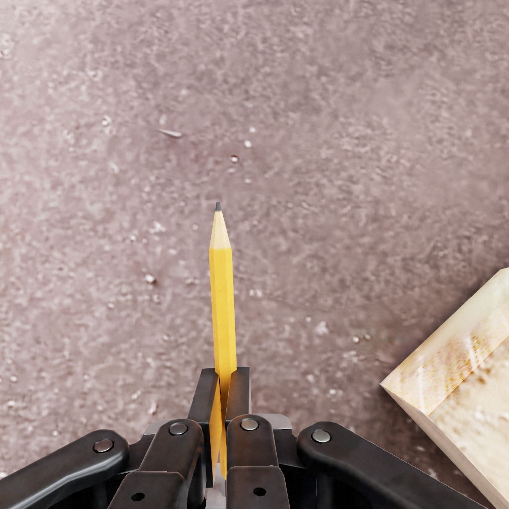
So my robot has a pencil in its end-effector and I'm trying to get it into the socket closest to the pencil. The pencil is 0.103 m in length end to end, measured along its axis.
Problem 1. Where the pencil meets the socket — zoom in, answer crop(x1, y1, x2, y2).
crop(220, 409, 320, 509)
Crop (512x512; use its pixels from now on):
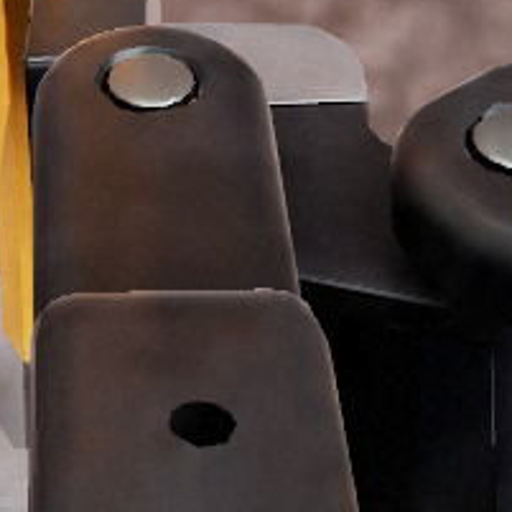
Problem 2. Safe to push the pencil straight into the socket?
Yes. It's lined up and straight, so push it straight in.
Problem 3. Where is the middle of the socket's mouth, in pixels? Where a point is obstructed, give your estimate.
(51, 401)
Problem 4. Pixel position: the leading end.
(54, 328)
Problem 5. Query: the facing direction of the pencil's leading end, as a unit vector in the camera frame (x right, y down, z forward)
[0.03, 0.98, 0.21]
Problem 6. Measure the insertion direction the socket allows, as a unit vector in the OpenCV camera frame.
[0.01, 0.97, 0.24]
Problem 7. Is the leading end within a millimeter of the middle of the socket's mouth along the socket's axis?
no
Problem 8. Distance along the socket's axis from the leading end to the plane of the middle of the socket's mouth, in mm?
6 mm
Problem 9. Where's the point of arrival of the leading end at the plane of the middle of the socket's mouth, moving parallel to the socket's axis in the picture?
(56, 398)
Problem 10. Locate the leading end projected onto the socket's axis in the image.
(49, 331)
